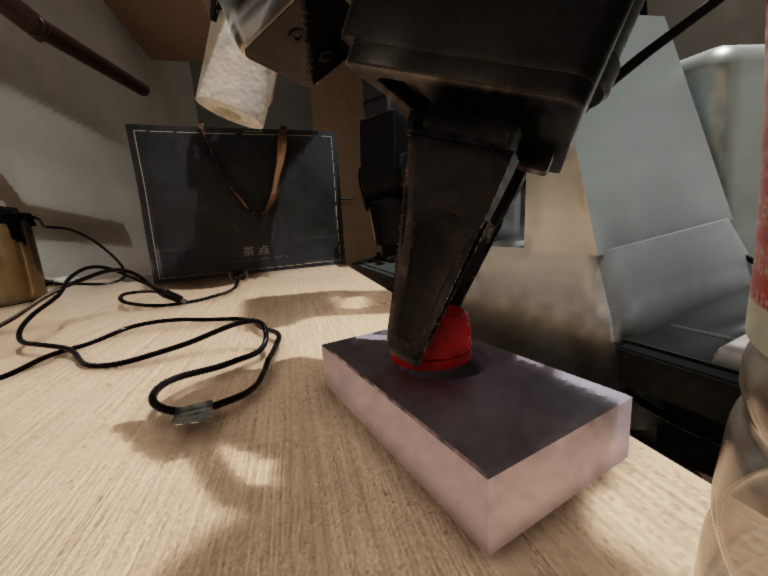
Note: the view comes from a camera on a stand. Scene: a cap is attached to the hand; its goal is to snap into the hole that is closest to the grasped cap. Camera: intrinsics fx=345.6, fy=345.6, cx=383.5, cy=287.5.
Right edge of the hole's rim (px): [489, 358]

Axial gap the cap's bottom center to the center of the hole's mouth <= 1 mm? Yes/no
No
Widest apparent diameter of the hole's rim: 94 px
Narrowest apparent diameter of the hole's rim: 37 px
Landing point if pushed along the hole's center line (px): [430, 362]
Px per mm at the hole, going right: 2.6
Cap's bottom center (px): [430, 354]

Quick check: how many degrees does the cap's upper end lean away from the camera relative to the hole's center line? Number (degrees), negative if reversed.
+0.1
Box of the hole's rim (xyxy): [396, 342, 490, 379]
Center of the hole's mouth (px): [442, 358]
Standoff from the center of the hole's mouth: 0.0035 m

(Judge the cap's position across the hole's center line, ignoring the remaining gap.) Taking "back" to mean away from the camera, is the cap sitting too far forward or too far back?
too far forward

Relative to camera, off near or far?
Near
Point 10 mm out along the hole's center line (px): [441, 334]
